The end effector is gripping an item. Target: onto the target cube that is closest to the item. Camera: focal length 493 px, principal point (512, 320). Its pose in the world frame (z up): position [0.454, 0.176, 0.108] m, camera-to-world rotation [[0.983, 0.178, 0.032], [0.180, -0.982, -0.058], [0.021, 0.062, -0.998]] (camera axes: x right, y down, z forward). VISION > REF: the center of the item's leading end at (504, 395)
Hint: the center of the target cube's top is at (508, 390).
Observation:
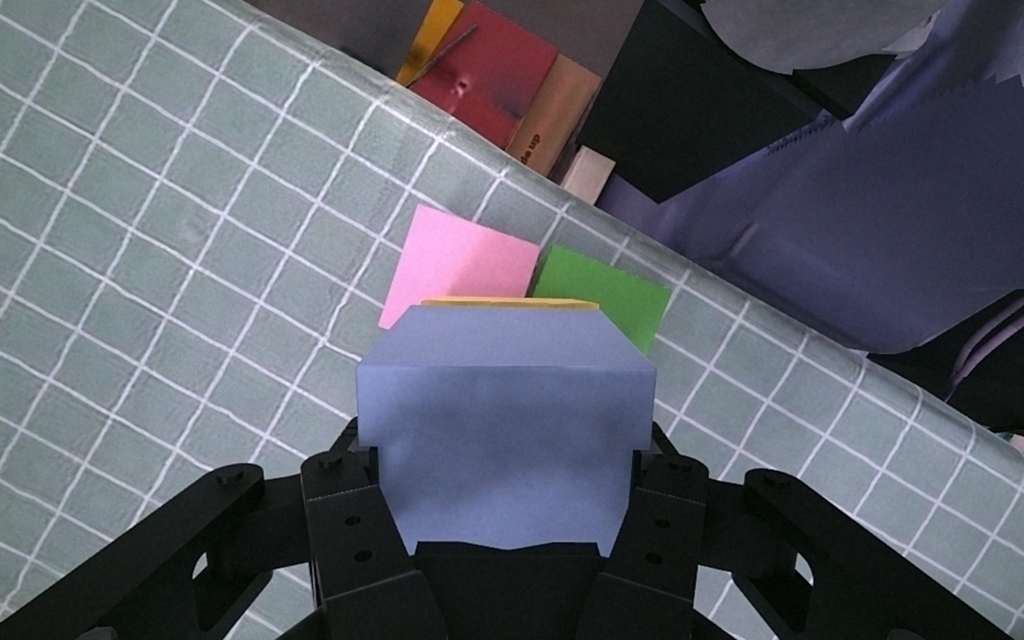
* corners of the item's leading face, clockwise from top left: (410, 303), (601, 308), (590, 479), (413, 477)
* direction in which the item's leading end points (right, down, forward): [-0.02, -0.23, 0.97]
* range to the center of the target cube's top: 19.8 cm
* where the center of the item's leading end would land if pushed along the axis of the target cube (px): (504, 391)
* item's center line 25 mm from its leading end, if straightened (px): (504, 412)
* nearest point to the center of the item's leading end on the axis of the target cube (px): (508, 395)
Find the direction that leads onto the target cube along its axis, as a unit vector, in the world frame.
[0.00, 0.00, -1.00]
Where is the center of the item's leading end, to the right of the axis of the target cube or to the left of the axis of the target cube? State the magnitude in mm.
1.7 mm left
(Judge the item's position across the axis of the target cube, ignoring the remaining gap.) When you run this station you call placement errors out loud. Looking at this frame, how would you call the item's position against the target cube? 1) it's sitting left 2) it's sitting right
1
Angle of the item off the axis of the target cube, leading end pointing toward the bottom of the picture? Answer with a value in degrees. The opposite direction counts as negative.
-10
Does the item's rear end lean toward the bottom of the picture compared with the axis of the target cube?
yes
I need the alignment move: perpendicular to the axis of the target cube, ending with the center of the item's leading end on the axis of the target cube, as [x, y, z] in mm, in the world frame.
[1.6, 0.5, 0.0]
